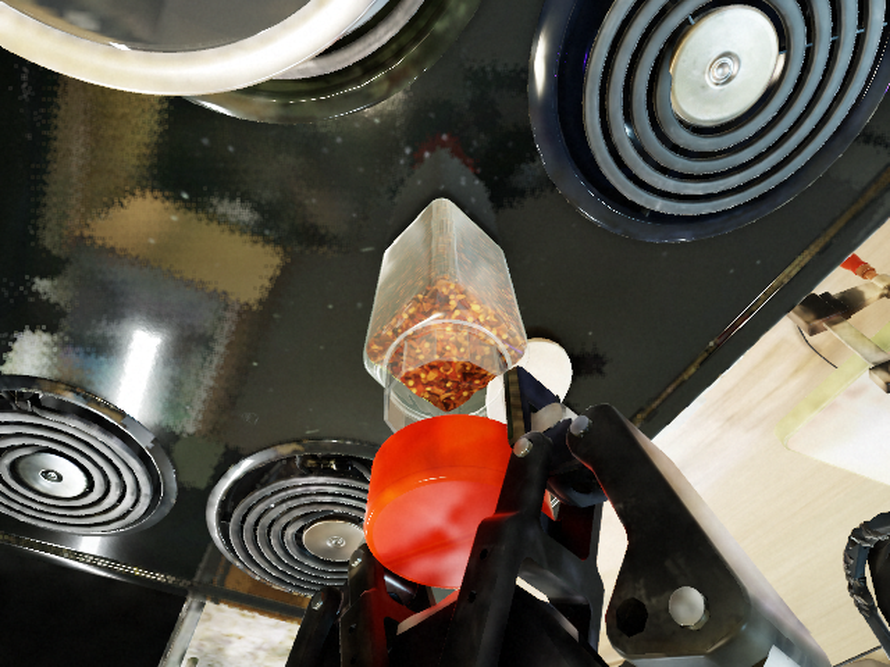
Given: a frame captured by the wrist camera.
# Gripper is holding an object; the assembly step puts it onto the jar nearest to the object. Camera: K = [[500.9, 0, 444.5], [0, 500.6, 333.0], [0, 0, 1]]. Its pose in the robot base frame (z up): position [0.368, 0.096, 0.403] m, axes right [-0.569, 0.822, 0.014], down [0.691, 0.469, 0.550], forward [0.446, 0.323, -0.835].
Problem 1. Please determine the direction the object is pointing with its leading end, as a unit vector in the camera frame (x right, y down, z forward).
[0.01, -0.56, 0.83]
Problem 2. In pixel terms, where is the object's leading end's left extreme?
x=371, y=479
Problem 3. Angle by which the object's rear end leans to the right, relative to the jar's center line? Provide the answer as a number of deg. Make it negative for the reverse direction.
-1.2
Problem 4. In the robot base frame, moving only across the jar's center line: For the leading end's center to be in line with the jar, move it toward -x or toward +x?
+x
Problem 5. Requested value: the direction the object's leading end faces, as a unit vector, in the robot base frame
[-0.02, 0.01, -1.00]
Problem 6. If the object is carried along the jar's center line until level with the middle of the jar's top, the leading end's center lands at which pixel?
x=455, y=409
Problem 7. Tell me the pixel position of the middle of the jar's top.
x=448, y=409
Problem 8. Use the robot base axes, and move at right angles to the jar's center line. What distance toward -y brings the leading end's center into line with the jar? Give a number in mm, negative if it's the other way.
+2.1
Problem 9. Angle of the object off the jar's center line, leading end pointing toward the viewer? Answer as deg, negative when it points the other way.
+0.5
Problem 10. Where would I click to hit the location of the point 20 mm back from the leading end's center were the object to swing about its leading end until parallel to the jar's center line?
x=460, y=531
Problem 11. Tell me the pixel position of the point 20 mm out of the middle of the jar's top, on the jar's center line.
x=449, y=448
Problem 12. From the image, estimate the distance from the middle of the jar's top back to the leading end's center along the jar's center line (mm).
32.9 mm
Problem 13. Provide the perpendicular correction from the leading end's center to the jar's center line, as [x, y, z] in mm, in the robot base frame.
[1.4, -2.1, 0.0]
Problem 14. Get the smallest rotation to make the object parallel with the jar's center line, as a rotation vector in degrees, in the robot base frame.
[-1, -1, 0]
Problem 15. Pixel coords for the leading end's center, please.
x=458, y=477
